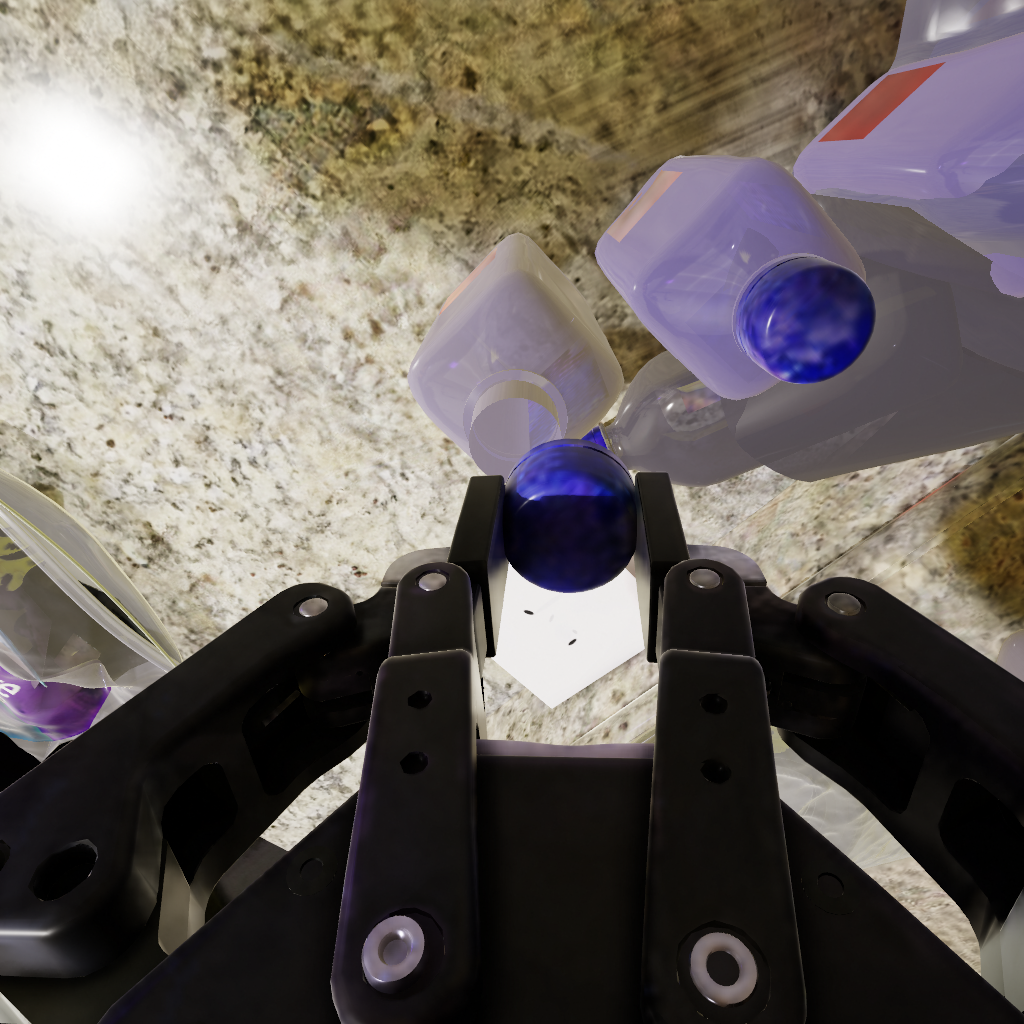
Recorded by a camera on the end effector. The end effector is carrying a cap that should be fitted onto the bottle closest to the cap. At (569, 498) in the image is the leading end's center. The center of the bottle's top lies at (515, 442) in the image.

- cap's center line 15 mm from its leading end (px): (568, 532)
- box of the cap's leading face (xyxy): [504, 438, 635, 552]
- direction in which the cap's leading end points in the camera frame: [0.09, -0.50, 0.86]
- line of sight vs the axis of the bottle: 23 degrees
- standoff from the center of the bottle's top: 33.1 mm
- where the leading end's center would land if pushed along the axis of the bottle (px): (559, 443)
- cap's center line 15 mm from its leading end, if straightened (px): (574, 530)
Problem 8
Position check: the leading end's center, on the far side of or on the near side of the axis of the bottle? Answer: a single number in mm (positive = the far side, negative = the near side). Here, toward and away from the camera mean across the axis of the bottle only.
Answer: 1.6
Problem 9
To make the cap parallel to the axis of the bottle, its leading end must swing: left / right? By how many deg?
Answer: left, 5 degrees
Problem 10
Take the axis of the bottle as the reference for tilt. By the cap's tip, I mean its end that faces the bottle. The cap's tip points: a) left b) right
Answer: b
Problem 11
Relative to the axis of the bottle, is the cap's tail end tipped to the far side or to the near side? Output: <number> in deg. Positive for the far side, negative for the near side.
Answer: 1
